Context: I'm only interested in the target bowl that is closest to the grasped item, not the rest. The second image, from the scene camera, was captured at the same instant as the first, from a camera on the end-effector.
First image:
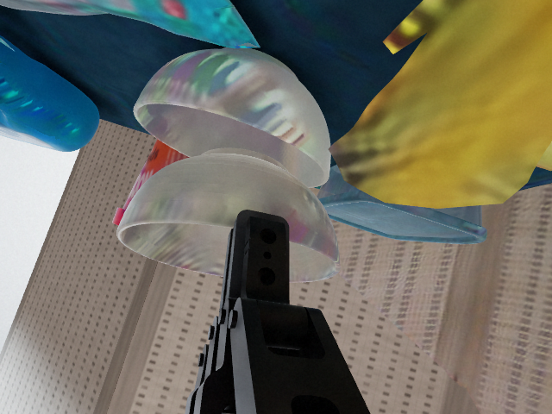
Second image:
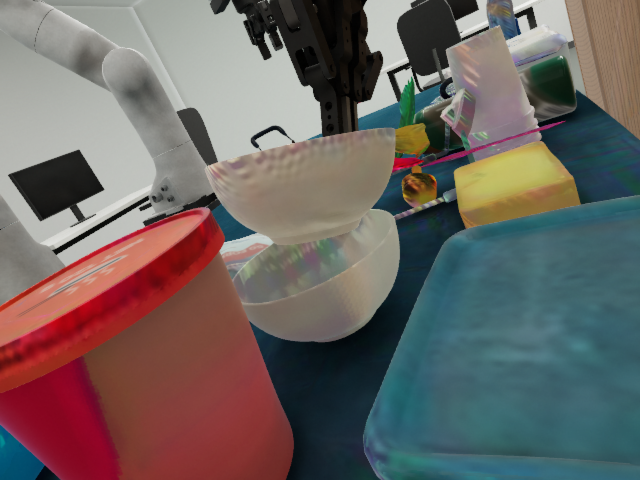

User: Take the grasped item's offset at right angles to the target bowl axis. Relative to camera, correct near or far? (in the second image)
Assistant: Far
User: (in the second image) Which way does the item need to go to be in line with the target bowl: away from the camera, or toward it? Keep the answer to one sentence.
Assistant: It needs to go away from the camera.
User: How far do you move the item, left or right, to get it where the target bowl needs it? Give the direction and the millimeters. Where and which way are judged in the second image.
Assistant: 10 mm left
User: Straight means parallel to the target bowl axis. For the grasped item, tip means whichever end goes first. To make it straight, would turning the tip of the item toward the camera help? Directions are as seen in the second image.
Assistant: No
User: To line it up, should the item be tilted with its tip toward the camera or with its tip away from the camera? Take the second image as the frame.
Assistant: Tilt it 10° with its tip away from the camera.
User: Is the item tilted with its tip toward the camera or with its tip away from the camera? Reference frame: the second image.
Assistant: It's tilted 10° with its tip toward the camera.
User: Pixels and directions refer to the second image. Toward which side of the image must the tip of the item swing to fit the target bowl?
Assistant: Right
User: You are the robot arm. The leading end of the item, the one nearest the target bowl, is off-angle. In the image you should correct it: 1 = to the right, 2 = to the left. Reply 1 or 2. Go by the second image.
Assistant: 1
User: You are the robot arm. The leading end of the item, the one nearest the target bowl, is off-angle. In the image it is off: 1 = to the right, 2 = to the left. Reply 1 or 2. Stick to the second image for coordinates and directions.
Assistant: 2
